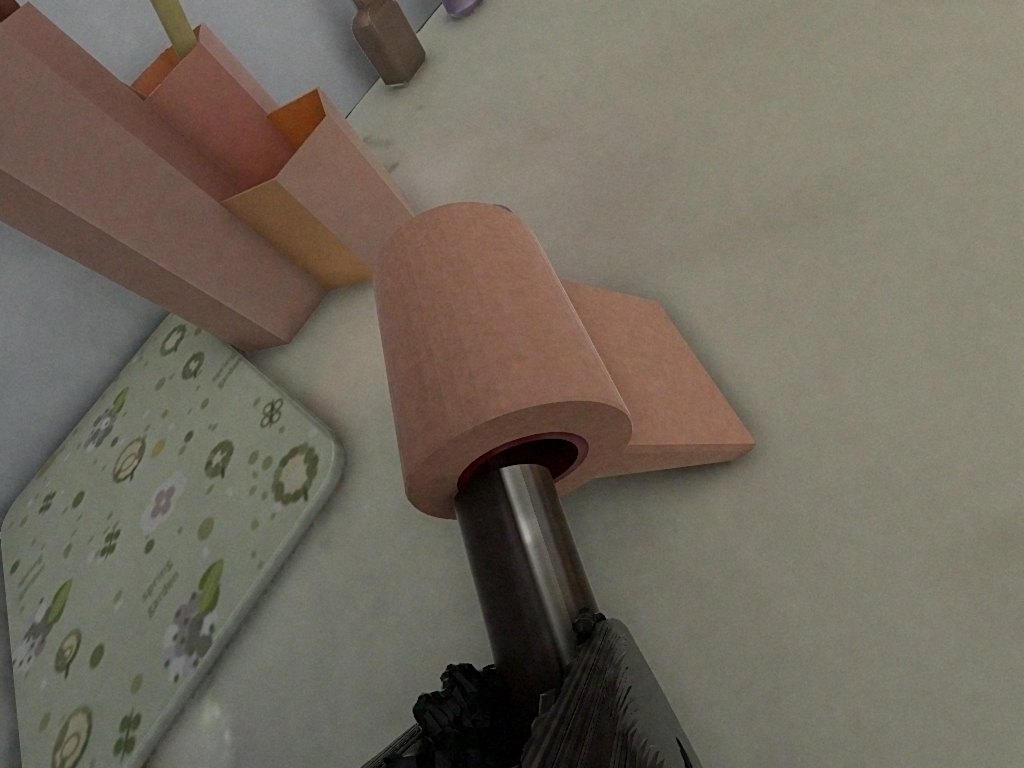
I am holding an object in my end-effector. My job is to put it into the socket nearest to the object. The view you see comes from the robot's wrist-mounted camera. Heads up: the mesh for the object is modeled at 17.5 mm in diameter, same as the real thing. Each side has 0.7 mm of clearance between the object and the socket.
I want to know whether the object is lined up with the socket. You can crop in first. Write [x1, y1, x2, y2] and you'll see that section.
[330, 320, 700, 690]
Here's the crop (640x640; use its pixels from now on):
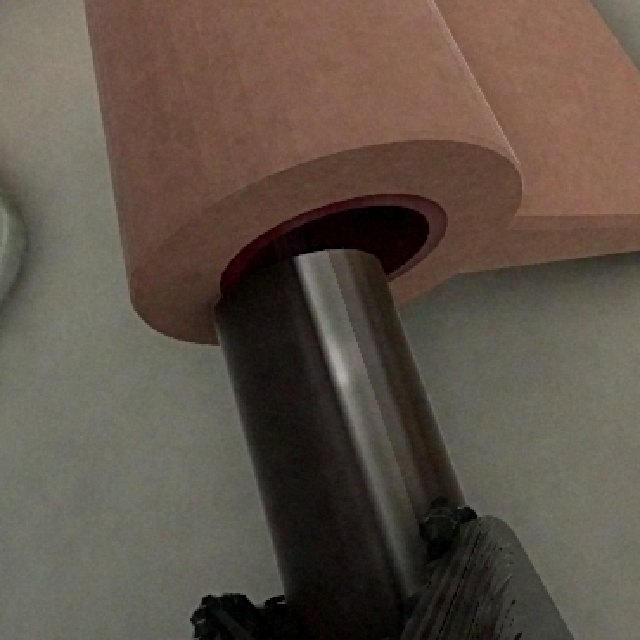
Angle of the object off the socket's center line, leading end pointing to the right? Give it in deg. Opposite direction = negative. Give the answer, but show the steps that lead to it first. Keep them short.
Leading end at [299, 294]
20 mm back along its center line: [364, 508]
If it were straight, that would be at [362, 509]
The difference has a component of 3.0 px to the right
At about 11.82 px/mm, that's 3.0 / 11.82 = 0.3 mm
Its rear end leans asin(0.3 / 20) = 1° that way, so its leading end points to the left
Answer: -1
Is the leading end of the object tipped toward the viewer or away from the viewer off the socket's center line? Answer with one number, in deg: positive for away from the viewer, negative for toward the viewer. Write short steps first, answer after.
If it were straight, the object would be seen about 68° from end-on
It's seen about 68° from end-on
Its rear end leans 68 - 68 = 0°
Answer: 0
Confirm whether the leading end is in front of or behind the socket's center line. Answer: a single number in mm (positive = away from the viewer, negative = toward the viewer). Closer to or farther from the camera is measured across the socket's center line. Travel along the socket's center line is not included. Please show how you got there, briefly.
Leading end at [299, 294], socket at [336, 259]
Gap along the axis ≈ 0.3 mm
Pushed straight in, it lands at [298, 292]
Its miss has a component of 19.4 px away from the viewer
Scale that way ≈ 4.02 px/mm
Offset = 19.4 / 4.02 = 4.8 mm
Answer: 4.8
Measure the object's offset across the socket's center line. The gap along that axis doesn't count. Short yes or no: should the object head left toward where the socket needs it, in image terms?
No
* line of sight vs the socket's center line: 67 degrees
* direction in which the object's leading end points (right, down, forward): [-0.29, -0.77, 0.57]
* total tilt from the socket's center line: 1 degree
